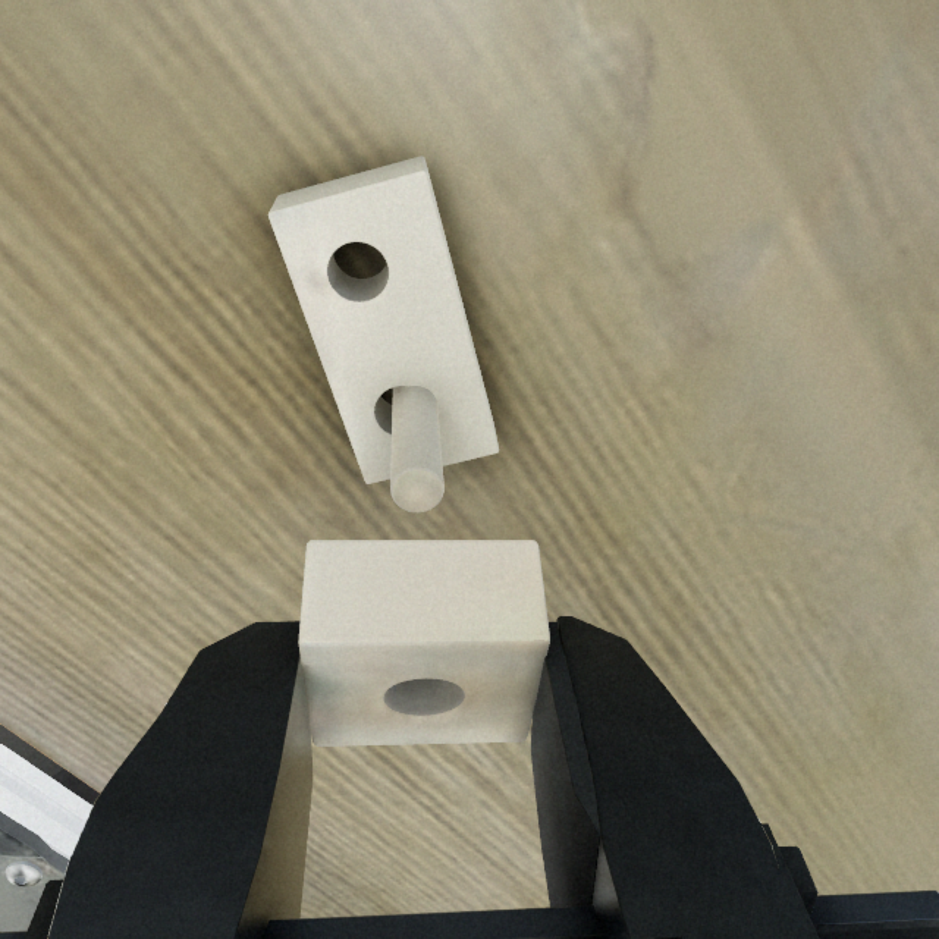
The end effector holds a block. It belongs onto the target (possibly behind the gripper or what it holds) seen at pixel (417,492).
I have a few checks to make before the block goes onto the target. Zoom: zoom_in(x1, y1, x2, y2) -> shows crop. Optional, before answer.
zoom_in(310, 400, 630, 720)
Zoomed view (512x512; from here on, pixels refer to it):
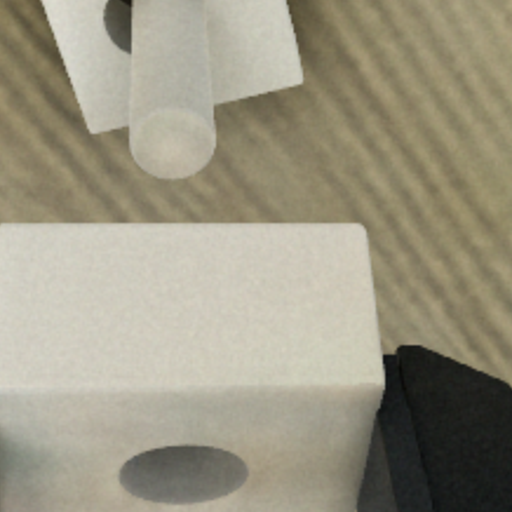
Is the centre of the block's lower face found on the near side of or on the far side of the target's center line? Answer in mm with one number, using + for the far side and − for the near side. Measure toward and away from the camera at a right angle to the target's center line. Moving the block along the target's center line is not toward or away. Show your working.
Leading end at (178, 317), target at (173, 146)
Gap along the axis ≈ 30.4 mm
Pushed straight on, it lands at (173, 140)
Its miss has a component of 6.2 px to the near side
Scale that way ≈ 8.1 px/mm
Offset = 6.2 / 8.1 = 0.8 mm
So: -0.8
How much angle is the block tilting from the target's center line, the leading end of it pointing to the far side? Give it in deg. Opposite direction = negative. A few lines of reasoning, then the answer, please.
If it were straight, the block would be seen about 38° from end-on
It's seen about 58° from end-on
Its back end leans 58 - 38 = 20° to the far side, so its leading end points to the near side
So: -20
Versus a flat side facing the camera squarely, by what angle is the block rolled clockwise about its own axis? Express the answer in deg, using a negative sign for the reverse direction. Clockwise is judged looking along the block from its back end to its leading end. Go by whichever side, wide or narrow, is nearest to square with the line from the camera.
2
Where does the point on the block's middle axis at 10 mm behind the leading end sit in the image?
(180, 420)
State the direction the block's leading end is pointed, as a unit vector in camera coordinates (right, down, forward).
[-0.05, -0.76, 0.65]
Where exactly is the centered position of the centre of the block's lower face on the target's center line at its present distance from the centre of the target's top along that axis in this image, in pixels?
(178, 324)
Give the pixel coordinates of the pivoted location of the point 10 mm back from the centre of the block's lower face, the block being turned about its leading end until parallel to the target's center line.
(181, 393)
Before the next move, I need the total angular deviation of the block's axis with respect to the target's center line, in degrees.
20
